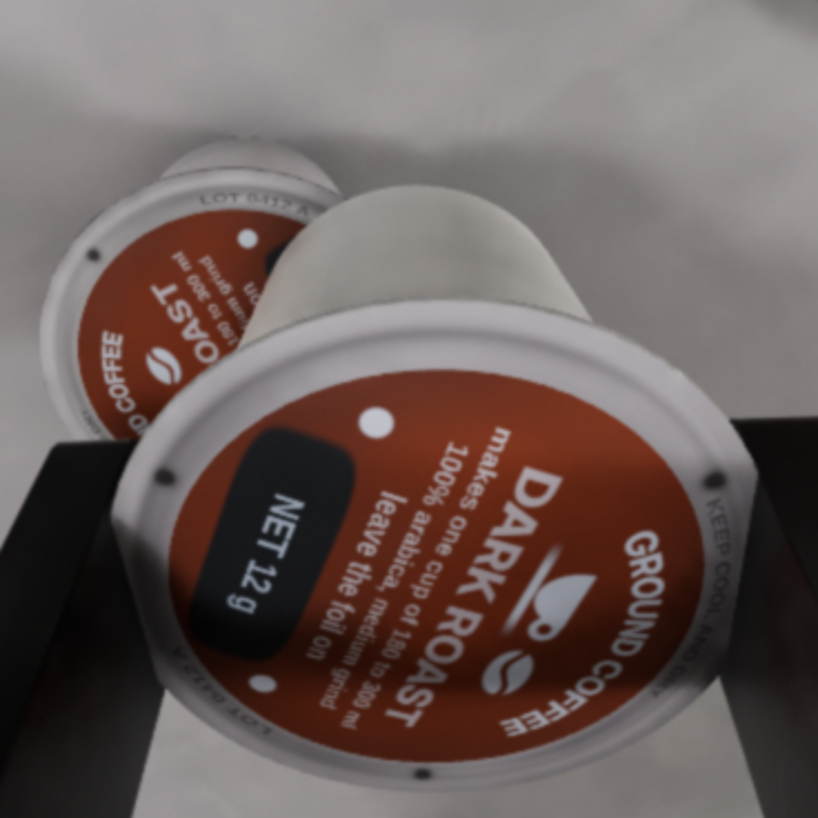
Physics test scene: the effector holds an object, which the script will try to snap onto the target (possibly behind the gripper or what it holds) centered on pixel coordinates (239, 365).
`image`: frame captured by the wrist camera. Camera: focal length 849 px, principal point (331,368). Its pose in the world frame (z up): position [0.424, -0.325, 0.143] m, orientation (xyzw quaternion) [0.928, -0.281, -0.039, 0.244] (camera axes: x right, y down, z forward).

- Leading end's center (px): (411,328)
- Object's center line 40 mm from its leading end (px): (427,553)
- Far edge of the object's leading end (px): (419,451)
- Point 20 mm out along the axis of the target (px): (233,452)
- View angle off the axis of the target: 28.1 degrees
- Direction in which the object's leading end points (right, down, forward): [0.05, -0.50, 0.86]
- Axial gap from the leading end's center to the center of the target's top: 3 mm
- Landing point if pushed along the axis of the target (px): (407,317)
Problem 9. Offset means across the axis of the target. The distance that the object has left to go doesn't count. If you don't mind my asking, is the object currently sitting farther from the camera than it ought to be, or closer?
closer
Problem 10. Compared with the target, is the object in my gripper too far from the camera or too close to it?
It's too close to the camera.
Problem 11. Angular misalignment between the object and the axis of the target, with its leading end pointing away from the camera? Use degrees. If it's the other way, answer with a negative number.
-1.3
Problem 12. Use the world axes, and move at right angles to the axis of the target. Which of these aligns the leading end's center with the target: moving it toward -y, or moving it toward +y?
+y
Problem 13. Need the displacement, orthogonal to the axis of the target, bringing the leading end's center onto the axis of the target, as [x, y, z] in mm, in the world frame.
[-21.3, 6.5, 0.0]
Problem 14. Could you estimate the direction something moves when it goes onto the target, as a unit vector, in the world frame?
[0.00, 0.00, -1.00]
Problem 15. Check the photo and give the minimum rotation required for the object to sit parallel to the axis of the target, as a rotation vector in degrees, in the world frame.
[2, 6, 0]
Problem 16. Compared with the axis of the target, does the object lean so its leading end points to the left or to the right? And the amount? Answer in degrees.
Right, 6.6 degrees
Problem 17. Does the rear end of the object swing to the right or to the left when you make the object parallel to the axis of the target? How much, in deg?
Right, 6.6 degrees
